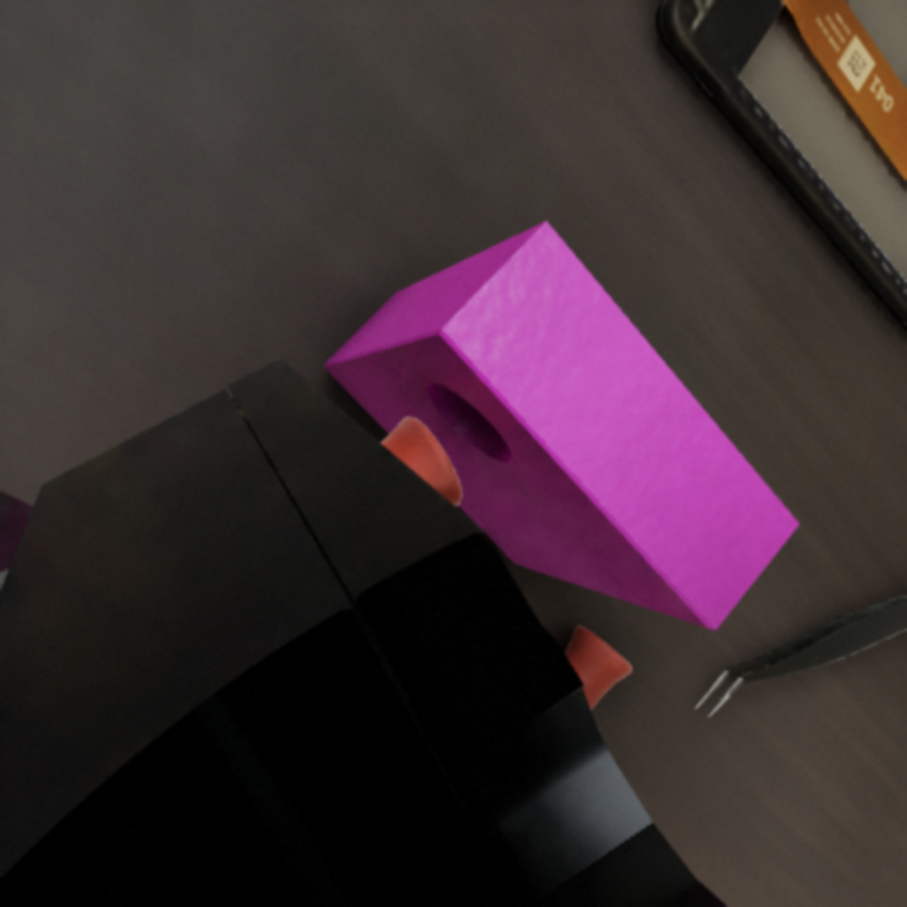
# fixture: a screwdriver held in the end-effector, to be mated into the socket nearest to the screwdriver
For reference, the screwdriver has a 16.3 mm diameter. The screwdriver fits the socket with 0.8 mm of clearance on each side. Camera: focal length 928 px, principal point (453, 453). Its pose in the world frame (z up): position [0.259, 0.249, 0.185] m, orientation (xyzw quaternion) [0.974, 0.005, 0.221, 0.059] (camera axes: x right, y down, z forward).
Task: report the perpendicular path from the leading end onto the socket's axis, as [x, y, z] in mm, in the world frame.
[-1.0, 1.0, 3.2]
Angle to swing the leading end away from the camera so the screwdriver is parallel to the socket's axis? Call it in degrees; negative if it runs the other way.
-2
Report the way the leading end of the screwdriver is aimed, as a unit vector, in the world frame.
[0.86, 0.50, 0.08]
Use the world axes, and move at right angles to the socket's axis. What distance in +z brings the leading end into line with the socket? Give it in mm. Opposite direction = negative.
+3.2
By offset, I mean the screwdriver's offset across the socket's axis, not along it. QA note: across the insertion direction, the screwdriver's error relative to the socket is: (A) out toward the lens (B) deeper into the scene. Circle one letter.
B
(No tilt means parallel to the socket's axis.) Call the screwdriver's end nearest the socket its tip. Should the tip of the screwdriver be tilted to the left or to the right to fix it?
The tip should be tilted to the left.
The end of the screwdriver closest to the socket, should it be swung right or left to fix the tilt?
It should be swung left.
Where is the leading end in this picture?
(436, 458)
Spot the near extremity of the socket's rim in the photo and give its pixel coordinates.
(479, 411)
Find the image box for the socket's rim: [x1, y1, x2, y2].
[426, 382, 511, 462]
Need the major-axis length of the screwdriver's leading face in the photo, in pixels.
102 px
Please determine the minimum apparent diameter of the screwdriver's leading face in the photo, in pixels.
23 px
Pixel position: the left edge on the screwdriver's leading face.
(409, 415)
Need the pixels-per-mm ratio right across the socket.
6.3
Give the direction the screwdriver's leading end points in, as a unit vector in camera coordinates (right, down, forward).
[0.83, -0.50, 0.24]
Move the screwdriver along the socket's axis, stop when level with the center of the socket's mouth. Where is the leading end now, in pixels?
(465, 427)
